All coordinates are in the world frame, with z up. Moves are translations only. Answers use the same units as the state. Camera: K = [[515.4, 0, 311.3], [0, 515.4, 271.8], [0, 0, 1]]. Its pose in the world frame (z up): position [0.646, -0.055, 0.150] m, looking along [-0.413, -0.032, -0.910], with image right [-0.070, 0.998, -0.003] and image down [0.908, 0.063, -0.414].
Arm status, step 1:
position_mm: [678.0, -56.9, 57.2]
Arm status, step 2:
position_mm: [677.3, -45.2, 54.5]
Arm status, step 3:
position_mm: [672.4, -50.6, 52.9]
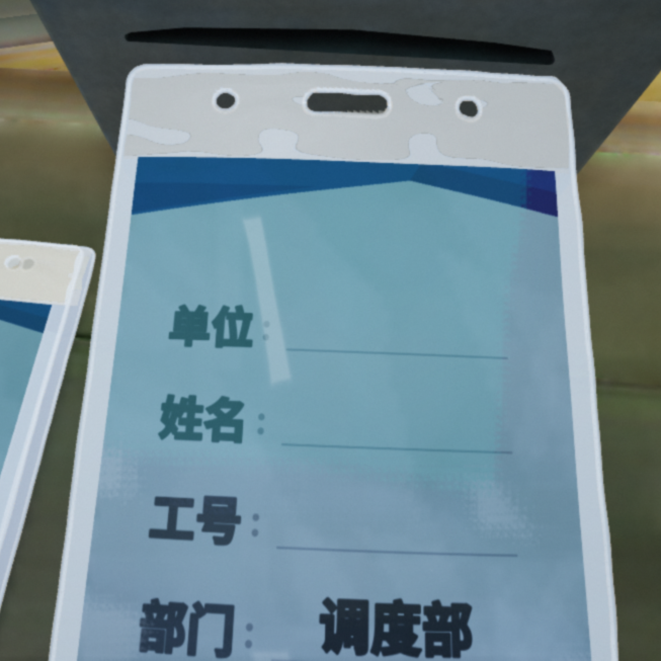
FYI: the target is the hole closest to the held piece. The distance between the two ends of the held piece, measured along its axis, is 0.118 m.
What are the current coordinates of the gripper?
[672.4, -50.6, 52.9]
